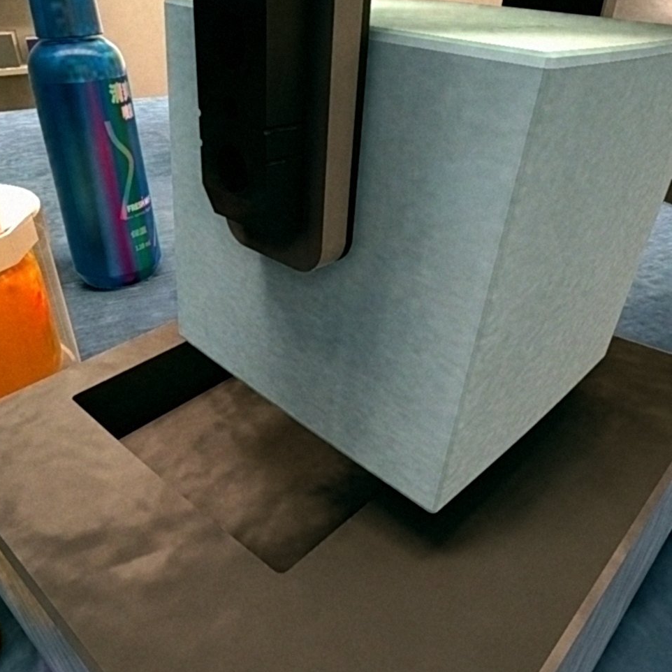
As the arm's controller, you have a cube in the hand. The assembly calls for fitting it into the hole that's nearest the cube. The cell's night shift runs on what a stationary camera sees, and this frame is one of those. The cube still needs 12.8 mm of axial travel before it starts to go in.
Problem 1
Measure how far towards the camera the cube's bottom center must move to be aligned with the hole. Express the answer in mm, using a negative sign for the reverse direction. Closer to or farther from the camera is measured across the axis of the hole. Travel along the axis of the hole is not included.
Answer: -2.6
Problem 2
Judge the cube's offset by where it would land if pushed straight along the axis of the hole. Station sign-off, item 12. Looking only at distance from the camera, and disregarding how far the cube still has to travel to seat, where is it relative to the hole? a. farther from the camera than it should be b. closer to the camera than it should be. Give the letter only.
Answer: b
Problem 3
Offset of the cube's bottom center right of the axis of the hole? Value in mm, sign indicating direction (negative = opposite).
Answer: 25.9
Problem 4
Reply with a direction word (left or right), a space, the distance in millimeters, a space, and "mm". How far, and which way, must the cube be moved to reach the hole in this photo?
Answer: left 25.9 mm
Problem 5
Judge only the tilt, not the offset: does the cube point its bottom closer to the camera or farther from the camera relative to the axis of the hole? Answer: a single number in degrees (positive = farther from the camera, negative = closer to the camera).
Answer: 1
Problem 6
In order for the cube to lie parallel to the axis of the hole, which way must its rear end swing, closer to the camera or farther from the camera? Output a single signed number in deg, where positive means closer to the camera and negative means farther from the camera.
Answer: -1
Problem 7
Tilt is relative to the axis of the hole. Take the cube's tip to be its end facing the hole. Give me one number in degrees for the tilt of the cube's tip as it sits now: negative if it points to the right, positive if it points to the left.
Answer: +6°
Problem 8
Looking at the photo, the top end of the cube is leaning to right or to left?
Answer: right
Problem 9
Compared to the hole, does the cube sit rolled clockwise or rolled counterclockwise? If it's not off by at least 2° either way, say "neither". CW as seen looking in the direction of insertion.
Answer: neither
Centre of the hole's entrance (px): [286, 389]
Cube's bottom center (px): [393, 348]
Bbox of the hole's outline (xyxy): [66, 291, 506, 578]
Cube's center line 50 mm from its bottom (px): [427, 128]
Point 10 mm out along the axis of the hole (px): [283, 355]
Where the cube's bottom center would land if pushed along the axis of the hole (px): [392, 394]
